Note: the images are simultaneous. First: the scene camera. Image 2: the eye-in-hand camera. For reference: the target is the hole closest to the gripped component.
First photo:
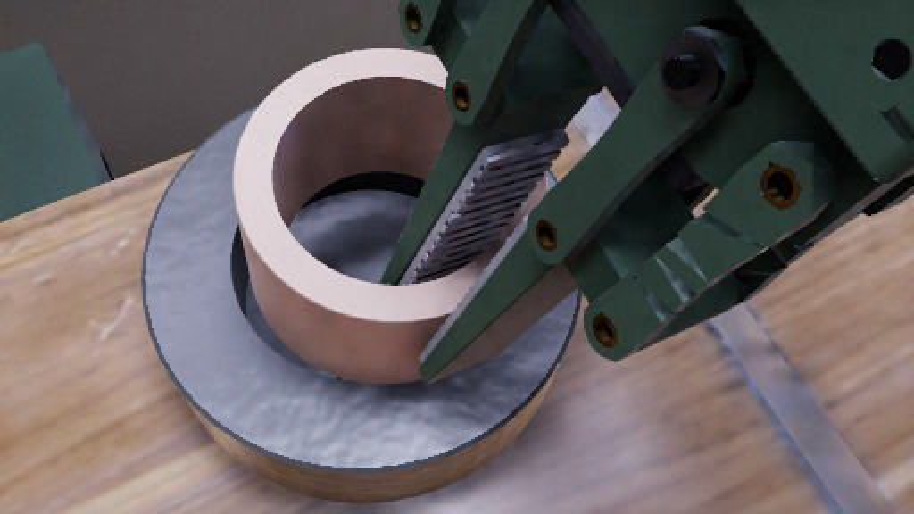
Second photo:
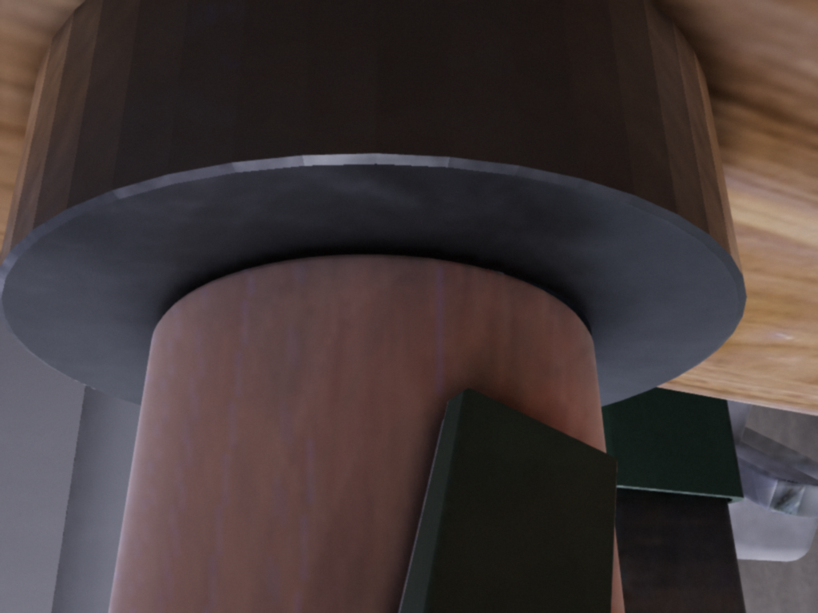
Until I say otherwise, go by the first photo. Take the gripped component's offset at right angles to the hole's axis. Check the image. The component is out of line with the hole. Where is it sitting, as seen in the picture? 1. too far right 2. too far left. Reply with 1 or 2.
1

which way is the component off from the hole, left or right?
right

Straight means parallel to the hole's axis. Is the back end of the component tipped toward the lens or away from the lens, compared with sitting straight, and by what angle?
Toward the lens, 2°

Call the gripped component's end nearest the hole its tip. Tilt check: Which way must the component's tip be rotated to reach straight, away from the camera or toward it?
The tip must be rotated 2° toward the camera.

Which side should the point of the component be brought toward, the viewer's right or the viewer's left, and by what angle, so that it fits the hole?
The viewer's right, 4°

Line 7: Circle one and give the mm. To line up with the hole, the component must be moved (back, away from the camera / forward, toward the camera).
Back, away from the camera, 4.4 mm
